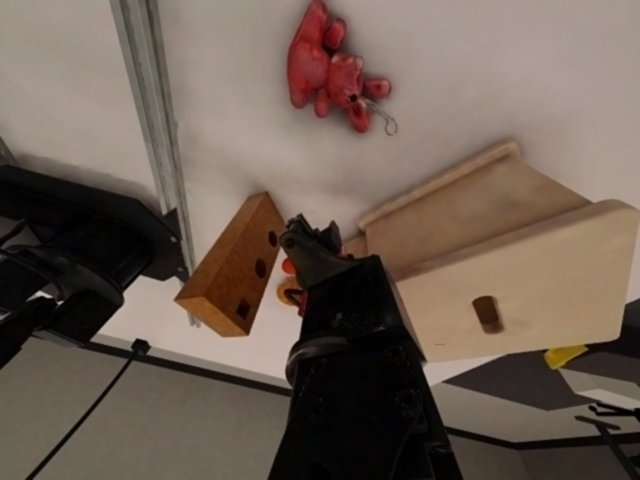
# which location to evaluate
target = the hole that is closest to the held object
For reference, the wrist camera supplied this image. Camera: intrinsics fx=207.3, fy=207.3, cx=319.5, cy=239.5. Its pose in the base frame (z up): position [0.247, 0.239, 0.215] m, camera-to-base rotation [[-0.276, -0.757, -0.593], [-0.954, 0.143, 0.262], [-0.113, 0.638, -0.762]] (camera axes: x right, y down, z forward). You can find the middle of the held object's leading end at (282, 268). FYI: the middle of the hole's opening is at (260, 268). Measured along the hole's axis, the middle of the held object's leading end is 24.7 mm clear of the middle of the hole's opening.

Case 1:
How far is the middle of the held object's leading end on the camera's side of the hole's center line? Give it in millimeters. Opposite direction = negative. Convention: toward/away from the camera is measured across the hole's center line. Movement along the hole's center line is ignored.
2.3
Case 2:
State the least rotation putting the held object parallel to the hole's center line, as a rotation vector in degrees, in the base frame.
[-6, 0, -6]
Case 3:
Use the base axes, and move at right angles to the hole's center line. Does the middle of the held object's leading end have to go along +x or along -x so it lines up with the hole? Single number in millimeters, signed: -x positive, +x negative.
-0.9
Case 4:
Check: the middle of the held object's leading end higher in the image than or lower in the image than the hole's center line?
Lower
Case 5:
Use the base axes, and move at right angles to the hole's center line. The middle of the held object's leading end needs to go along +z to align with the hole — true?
No
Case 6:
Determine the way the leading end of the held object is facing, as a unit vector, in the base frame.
[-0.16, 0.98, 0.11]
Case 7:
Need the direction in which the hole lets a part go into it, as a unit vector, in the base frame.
[-0.04, 1.00, 0.00]
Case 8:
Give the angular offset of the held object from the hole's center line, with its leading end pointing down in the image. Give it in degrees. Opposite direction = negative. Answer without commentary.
9
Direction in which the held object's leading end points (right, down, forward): [-0.91, 0.33, 0.27]
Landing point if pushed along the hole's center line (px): (259, 271)
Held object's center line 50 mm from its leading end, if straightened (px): (335, 260)
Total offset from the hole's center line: 4.1 mm
